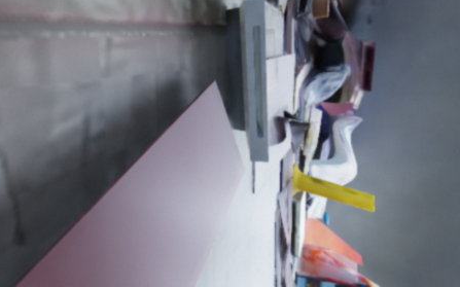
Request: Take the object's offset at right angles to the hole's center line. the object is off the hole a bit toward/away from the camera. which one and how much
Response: away, 22.3 mm
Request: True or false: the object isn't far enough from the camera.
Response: False
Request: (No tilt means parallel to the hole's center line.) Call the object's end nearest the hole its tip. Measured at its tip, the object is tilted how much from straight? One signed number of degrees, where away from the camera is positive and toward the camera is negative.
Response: -9°
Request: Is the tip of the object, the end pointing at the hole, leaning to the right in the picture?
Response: Yes
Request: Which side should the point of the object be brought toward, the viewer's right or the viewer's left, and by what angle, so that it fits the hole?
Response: The viewer's left, 23°
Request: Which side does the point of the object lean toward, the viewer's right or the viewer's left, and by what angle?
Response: The viewer's right, 23°
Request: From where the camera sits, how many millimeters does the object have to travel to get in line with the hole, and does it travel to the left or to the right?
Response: 21.4 mm, to the right
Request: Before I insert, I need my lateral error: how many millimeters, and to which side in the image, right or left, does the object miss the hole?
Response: 21.4 mm, left
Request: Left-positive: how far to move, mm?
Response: -21.4 mm
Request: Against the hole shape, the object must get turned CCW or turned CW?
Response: CW
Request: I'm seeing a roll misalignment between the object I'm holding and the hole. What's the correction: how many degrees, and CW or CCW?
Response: 11° CW
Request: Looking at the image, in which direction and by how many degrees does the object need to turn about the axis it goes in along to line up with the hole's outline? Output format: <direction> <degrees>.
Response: clockwise 11
